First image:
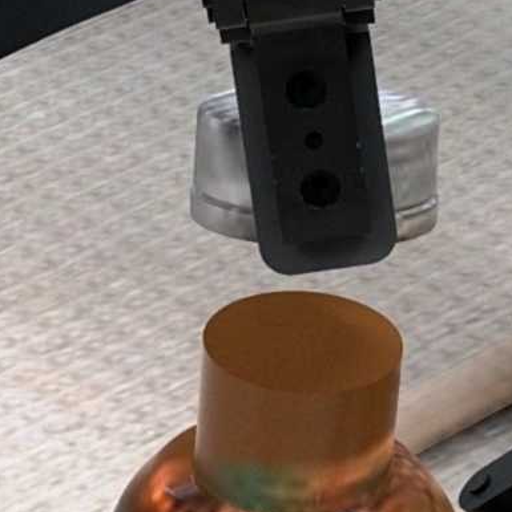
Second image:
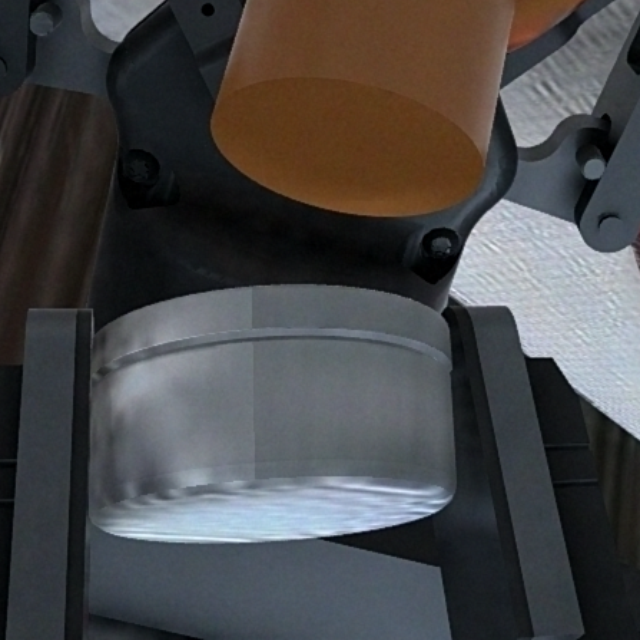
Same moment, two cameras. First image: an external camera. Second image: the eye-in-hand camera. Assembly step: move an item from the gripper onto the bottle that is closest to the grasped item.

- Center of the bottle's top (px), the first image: [303, 340]
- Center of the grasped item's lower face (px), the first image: [313, 217]
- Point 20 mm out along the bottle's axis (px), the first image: [309, 238]
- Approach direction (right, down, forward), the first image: [-0.06, 0.86, 0.50]
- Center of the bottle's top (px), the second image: [345, 154]
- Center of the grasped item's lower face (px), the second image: [269, 346]
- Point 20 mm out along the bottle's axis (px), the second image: [314, 304]
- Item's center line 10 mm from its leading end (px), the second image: [274, 433]
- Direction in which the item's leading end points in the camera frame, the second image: [-0.07, -0.92, 0.39]
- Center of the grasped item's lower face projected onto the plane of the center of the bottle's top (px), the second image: [313, 146]
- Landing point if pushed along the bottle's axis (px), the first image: [304, 353]

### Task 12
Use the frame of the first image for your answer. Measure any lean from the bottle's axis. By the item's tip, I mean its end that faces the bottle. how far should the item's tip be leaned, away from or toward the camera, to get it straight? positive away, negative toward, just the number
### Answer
+15°

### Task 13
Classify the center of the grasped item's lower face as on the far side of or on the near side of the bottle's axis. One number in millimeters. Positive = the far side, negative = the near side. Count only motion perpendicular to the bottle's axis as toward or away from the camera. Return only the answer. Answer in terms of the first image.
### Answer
-4.0

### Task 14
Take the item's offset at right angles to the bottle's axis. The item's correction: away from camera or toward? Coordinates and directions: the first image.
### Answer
Away from the camera.

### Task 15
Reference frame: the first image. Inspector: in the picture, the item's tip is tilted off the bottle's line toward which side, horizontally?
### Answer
Right

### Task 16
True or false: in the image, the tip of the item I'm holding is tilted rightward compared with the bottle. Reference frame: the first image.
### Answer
True

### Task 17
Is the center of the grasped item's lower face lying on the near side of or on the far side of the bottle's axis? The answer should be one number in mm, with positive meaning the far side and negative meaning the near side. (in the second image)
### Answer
-0.1
